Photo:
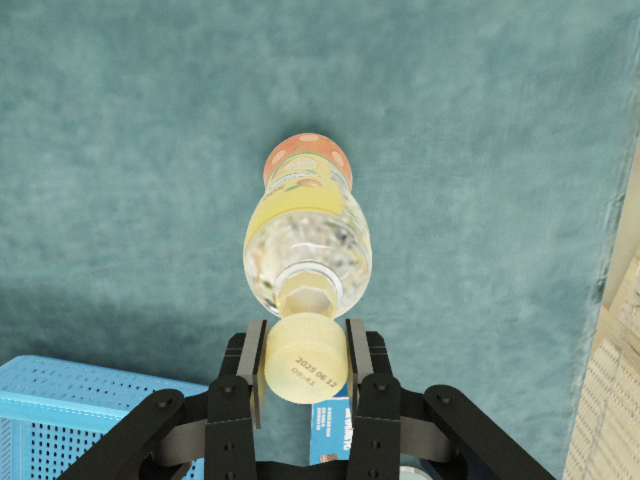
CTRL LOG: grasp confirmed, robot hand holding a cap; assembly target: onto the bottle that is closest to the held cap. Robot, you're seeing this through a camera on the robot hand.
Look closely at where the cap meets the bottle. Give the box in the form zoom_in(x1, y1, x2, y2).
zoom_in(220, 260, 360, 400)
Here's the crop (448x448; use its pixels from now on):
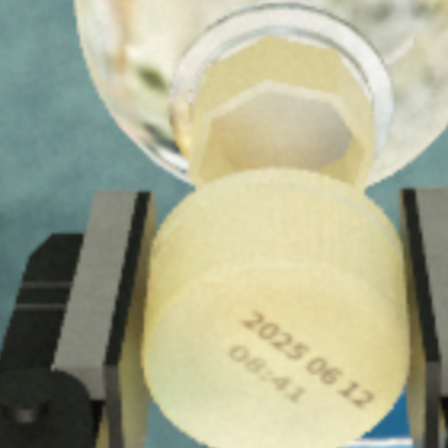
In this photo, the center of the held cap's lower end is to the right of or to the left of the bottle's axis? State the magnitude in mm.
1 mm left
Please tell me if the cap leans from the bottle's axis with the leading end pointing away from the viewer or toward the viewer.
Toward
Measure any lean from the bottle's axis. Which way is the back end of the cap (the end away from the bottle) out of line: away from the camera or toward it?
Away from the camera
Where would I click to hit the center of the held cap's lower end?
[277, 269]
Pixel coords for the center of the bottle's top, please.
[281, 163]
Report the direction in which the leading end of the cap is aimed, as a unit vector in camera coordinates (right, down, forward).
[-0.02, -0.48, 0.88]
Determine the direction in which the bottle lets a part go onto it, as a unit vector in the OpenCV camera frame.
[-0.02, -0.40, 0.92]
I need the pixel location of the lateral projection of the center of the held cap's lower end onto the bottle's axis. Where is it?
[281, 267]
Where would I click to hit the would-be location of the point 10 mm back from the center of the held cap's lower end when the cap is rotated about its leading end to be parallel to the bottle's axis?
[277, 321]
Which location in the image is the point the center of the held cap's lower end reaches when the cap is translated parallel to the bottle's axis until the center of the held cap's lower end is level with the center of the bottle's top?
[277, 165]
